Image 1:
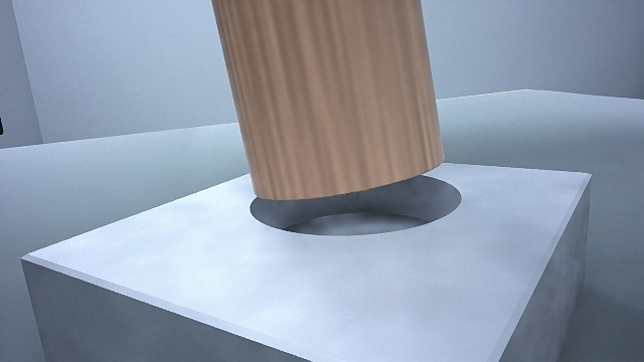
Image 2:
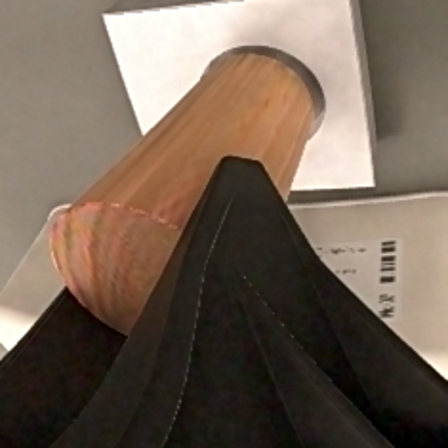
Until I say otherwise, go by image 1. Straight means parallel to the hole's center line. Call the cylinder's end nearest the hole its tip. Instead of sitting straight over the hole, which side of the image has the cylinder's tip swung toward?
Right
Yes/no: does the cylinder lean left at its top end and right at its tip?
yes
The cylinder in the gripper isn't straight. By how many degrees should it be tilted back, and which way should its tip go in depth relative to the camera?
5°, tip away from the camera
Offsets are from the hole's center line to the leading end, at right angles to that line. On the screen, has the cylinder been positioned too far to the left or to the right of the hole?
It has been positioned too far to the left.
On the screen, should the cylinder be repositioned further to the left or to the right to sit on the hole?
It should be repositioned further to the right.
